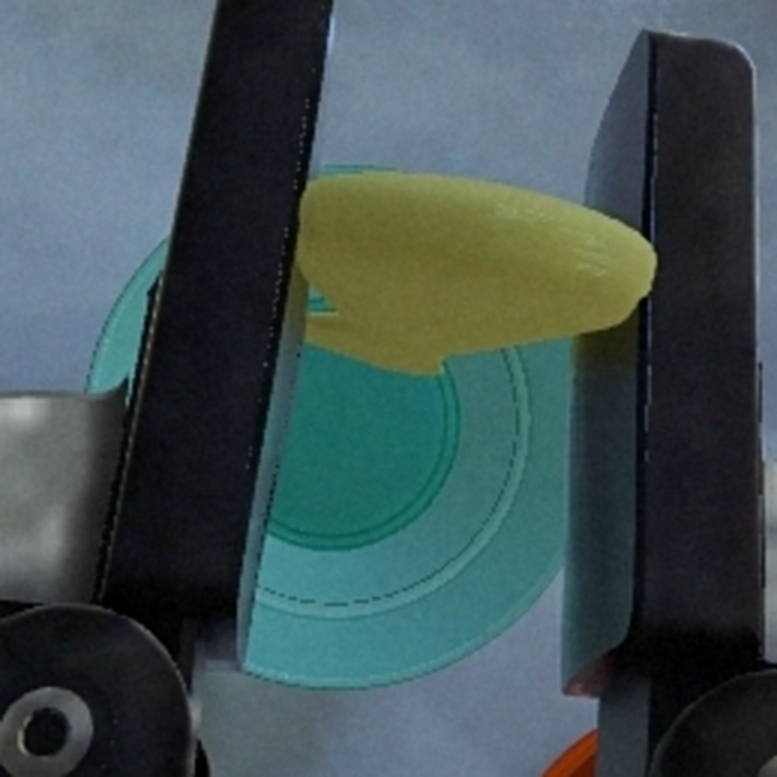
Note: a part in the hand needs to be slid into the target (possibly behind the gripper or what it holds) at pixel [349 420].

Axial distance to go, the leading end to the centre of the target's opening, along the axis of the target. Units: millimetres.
Can't tell exactly when looking along the axis: probably 0 to 9 mm. A look from the side would settle it.
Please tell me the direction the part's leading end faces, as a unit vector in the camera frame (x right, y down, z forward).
[-0.13, 0.16, 0.98]
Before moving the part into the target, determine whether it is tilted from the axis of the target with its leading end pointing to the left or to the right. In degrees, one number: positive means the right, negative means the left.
0.8
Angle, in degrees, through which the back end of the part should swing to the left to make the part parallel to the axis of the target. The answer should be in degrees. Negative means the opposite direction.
-0.8
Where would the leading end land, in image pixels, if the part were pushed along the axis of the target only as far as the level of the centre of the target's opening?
(402, 371)
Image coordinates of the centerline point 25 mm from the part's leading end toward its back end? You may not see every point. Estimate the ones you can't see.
(412, 363)
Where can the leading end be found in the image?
(404, 370)
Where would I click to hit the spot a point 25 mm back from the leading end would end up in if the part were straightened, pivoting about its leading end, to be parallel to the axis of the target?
(414, 363)
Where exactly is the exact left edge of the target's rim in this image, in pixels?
(90, 420)
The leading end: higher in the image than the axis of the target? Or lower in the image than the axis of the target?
higher
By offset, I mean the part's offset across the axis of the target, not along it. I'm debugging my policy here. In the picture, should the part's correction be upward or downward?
Downward
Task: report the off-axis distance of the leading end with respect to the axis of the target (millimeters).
11.9
